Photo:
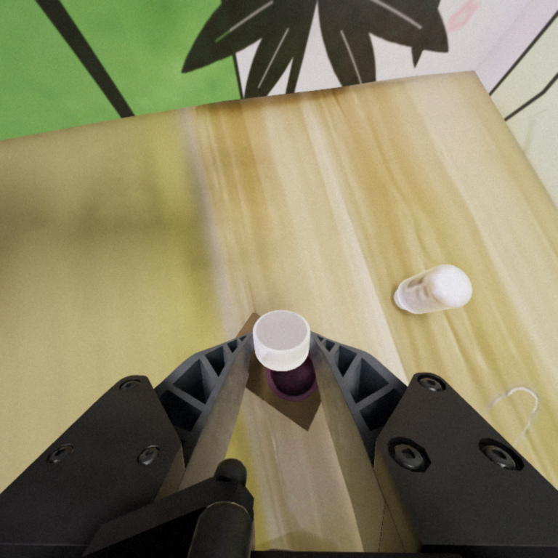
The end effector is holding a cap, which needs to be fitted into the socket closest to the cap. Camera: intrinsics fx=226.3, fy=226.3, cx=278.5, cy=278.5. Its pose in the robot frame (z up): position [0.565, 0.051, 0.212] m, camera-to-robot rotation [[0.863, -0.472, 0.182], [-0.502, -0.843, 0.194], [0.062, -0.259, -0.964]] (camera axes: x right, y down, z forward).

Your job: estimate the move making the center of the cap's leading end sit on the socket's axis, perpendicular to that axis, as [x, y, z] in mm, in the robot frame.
[0.8, -4.2, 1.6]
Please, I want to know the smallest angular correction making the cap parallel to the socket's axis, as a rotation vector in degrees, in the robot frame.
[16, -14, 5]
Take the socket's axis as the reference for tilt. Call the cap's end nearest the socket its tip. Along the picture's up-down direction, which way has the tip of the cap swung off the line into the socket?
Downward
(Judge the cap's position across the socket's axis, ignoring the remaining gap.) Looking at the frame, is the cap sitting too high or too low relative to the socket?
Too high
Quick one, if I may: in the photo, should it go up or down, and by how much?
Down, 3.5 mm
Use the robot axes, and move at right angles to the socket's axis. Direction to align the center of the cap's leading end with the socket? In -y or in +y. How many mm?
4.2 mm -y
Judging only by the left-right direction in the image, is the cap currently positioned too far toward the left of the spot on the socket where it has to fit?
Yes
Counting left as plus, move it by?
-2.9 mm
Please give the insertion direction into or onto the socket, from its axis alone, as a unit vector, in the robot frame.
[0.00, -0.35, -0.94]
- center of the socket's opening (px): (292, 370)
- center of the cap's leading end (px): (281, 347)
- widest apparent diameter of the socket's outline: 49 px
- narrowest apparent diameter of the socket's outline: 46 px
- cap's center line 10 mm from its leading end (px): (281, 334)
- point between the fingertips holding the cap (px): (281, 334)
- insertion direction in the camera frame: [0.12, 0.54, 0.83]
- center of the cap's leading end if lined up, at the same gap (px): (287, 354)
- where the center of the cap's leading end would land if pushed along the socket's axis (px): (288, 364)
